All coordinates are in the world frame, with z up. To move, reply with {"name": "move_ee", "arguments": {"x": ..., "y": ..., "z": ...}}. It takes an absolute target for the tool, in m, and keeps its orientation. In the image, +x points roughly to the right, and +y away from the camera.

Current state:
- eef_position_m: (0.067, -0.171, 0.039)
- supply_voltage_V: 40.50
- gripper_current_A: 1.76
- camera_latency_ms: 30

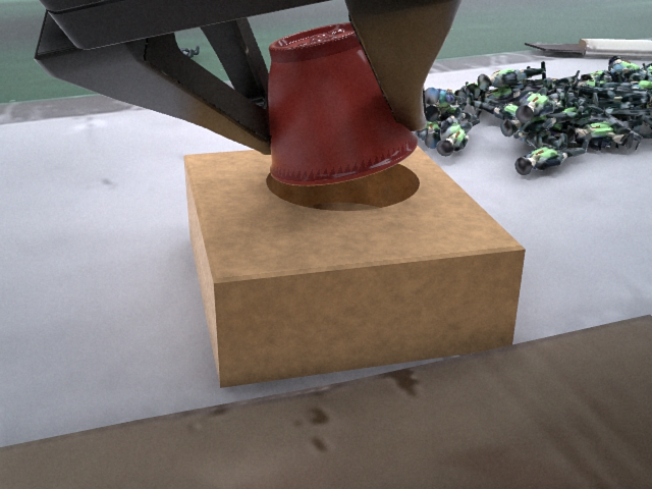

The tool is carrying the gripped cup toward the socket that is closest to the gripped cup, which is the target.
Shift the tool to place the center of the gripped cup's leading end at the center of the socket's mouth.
{"name": "move_ee", "arguments": {"x": 0.067, "y": -0.171, "z": 0.033}}
